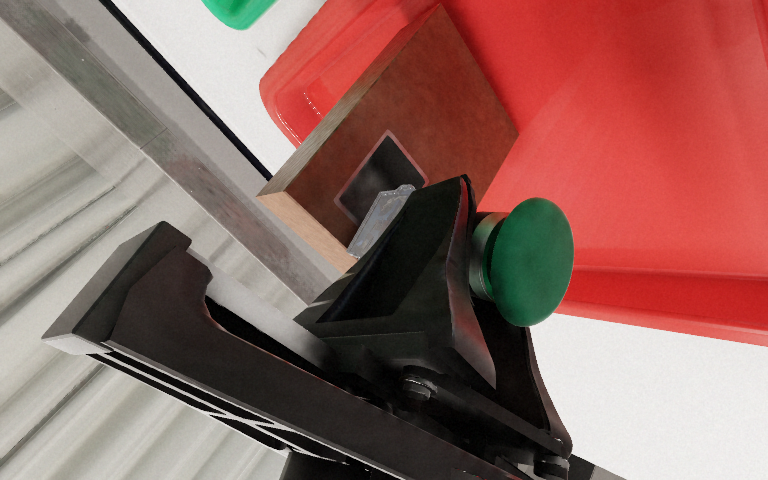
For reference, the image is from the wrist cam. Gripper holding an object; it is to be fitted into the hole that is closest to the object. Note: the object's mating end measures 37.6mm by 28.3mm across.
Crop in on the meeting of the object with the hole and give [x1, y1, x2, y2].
[240, 100, 540, 400]
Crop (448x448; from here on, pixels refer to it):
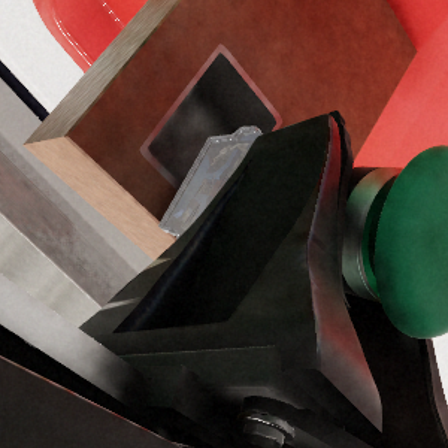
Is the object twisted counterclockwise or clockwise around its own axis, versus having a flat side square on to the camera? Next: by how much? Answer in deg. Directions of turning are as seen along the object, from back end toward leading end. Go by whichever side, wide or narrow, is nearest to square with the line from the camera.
24.4 deg clockwise
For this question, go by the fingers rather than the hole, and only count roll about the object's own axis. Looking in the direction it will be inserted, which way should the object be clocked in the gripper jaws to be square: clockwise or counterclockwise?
Clockwise
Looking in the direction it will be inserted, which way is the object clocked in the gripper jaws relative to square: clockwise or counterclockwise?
Counterclockwise
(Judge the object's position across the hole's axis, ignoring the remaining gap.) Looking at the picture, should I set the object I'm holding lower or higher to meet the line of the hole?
higher
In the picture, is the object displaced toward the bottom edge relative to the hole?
Yes
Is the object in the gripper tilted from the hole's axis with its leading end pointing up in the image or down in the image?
Up
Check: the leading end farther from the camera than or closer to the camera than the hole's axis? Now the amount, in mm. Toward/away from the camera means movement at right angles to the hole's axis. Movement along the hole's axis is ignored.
2.9 mm closer
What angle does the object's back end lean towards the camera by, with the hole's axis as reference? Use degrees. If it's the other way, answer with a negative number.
-0.8
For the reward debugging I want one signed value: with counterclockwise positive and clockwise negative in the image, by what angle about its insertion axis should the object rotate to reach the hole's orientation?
-7.6°
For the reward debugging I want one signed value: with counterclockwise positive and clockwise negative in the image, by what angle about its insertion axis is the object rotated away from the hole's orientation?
7.6°
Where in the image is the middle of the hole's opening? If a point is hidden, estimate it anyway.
(217, 134)
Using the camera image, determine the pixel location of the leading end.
(216, 206)
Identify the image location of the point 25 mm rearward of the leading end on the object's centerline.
(275, 216)
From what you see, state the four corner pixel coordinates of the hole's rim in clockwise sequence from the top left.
(220, 50), (278, 121), (214, 217), (145, 149)
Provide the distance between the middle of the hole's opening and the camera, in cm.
17.1 cm
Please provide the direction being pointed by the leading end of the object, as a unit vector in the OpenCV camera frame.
[-0.60, -0.10, 0.79]
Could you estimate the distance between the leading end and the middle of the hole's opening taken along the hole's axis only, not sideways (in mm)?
1.6
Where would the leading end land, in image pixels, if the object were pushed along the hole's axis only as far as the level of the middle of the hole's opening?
(213, 206)
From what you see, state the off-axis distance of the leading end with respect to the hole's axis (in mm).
21.3
